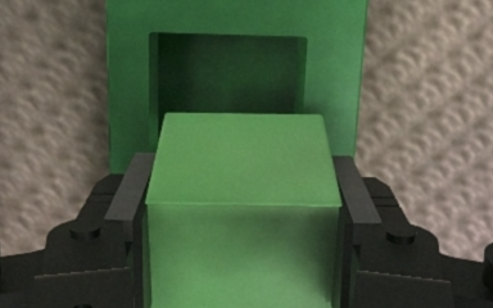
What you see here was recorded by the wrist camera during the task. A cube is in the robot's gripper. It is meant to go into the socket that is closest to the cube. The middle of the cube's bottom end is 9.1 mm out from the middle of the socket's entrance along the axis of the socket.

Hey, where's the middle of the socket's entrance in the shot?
(226, 109)

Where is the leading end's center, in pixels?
(242, 179)

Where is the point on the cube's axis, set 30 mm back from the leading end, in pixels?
(242, 262)

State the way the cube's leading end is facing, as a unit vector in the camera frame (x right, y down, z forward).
[-0.01, -0.41, 0.91]

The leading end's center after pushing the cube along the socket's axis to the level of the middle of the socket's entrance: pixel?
(242, 163)

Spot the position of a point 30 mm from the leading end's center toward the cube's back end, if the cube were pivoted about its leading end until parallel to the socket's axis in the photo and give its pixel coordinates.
(245, 246)

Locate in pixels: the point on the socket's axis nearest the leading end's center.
(226, 122)

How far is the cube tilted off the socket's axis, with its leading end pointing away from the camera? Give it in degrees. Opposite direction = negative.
-7

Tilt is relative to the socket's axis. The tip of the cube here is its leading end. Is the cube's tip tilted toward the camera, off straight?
Yes.

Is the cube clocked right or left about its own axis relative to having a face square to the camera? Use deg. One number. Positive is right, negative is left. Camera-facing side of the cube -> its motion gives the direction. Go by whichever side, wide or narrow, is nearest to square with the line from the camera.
1

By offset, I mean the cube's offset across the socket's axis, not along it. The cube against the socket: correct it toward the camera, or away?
toward the camera

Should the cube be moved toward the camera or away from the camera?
toward the camera

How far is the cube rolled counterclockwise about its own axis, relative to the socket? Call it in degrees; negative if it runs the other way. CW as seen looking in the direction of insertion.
1

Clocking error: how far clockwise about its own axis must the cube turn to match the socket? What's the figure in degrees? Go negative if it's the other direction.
1
